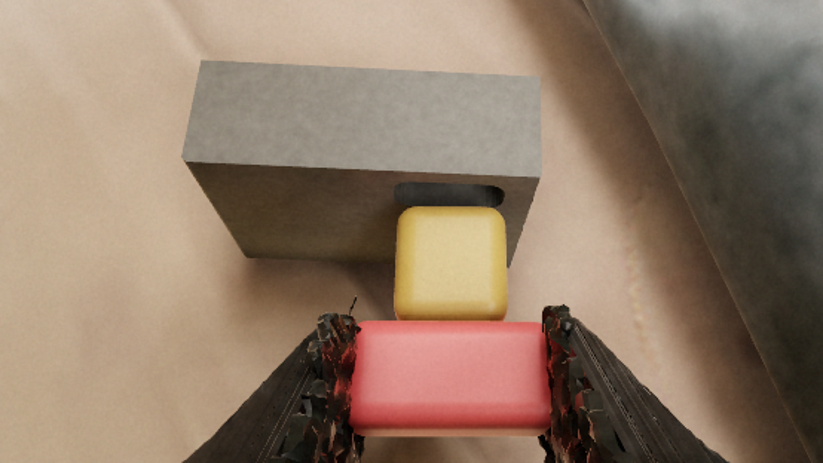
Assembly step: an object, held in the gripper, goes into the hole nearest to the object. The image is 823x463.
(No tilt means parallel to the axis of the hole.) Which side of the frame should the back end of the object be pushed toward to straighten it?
Left
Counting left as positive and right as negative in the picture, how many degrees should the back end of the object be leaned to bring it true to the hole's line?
2°
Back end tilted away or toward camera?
toward
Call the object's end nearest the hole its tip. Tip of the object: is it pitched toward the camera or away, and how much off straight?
Away, 4°
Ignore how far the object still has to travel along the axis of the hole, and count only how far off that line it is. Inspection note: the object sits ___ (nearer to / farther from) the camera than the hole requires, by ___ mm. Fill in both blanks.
Farther from, 2 mm
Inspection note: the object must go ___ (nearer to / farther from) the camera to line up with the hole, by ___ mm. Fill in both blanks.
Nearer to, 2 mm
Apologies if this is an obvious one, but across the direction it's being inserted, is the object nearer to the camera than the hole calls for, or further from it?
further
